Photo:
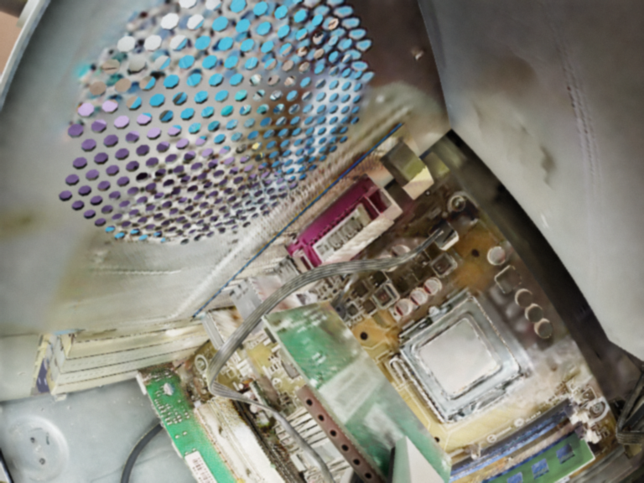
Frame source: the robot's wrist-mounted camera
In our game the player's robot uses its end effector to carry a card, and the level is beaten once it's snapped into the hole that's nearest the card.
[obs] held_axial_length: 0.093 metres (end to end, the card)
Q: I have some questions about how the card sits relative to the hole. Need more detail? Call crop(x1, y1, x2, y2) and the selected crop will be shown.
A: crop(70, 30, 460, 420)
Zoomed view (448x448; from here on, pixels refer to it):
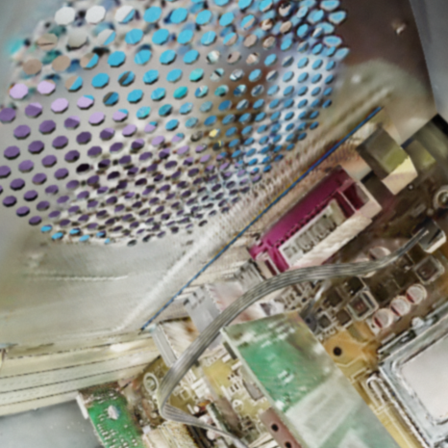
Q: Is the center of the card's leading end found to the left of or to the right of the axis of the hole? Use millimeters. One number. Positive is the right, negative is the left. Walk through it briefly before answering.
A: Leading end at [255, 324], hole at [124, 182]
Gap along the axis ≈ 62.6 mm
Pushed straight in, it lands at [174, 185]
Its miss has a component of 43.3 px to the right
Scale that way ≈ 2.68 px/mm
Offset = 43.3 / 2.68 = 16.2 mm
Answer: 16.2
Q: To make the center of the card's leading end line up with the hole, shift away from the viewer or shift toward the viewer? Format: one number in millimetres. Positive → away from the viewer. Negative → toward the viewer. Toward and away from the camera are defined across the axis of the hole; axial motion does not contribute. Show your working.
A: Leading end at [255, 324], hole at [124, 182]
Gap along the axis ≈ 62.6 mm
Pushed straight in, it lands at [174, 185]
Its miss has a component of 26.2 px away from the viewer
Scale that way ≈ 1.63 px/mm
Offset = 26.2 / 1.63 = 16.1 mm
Answer: -16.1
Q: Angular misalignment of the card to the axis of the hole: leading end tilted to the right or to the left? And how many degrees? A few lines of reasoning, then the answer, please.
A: Leading end at [255, 324]
30 mm back along its center line: [309, 399]
If it were straight, that would be at [305, 402]
The difference has a component of 4.7 px to the right
At about 3.16 px/mm, that's 4.7 / 3.16 = 1.5 mm
Its rear end leans asin(1.5 / 30) = 3° that way, so its leading end points to the left
Answer: left, 3°
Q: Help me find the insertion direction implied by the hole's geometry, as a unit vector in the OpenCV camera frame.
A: [-0.54, -0.78, 0.32]
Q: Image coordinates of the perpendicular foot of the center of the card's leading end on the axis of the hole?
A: [204, 342]
